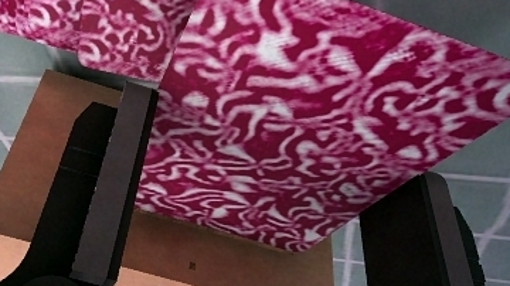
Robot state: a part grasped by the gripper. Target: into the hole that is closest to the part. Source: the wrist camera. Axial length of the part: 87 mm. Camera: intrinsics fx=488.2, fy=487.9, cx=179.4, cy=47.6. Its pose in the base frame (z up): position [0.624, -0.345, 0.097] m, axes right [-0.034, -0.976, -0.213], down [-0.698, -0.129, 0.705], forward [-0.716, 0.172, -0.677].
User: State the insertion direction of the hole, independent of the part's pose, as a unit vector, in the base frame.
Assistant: [-0.94, 0.33, 0.00]
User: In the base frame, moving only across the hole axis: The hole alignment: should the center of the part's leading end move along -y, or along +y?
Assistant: +y
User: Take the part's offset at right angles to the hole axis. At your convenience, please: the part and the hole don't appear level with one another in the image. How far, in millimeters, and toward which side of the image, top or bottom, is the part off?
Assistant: Toward the bottom, 1.6 mm
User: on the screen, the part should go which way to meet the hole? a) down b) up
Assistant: b
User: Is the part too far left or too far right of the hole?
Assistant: right
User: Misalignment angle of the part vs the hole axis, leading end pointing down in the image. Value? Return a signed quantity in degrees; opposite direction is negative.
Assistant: 0
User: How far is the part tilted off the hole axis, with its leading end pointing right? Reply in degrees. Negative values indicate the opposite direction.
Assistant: 0
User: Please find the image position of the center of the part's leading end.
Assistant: (206, 227)
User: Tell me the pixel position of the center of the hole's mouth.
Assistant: (198, 224)
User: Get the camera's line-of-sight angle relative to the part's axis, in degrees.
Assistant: 28 degrees
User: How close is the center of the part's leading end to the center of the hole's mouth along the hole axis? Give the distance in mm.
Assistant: 2.8 mm
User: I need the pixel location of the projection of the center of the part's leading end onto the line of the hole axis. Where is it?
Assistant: (201, 220)
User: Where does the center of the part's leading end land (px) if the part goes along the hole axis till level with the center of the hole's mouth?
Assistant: (203, 230)
